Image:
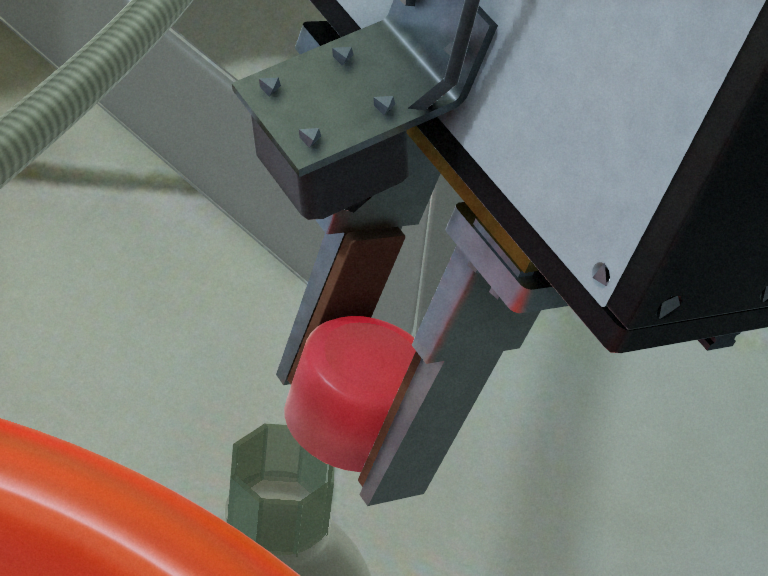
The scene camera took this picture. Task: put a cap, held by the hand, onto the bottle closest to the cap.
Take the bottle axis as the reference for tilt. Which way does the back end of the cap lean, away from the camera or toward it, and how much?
Away from the camera, 6 degrees.
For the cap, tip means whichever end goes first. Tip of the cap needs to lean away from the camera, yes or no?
Yes
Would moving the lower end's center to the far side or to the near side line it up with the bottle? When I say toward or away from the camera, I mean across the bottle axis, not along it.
Near side
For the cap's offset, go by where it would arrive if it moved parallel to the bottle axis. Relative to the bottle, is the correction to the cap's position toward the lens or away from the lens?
Toward the lens
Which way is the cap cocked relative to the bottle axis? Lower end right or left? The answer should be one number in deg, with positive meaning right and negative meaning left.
-10
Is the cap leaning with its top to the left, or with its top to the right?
Top to the right
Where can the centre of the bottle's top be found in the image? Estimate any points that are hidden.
(283, 463)
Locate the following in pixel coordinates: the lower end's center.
(347, 428)
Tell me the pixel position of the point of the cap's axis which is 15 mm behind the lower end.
(364, 382)
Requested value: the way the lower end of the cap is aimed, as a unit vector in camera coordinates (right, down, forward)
[-0.27, 0.75, 0.61]
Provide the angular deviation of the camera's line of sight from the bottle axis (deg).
40
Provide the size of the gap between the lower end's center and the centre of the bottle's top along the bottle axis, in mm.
9.4
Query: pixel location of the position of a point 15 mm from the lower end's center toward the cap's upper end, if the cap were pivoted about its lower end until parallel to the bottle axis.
(353, 385)
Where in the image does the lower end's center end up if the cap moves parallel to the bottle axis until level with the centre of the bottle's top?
(344, 454)
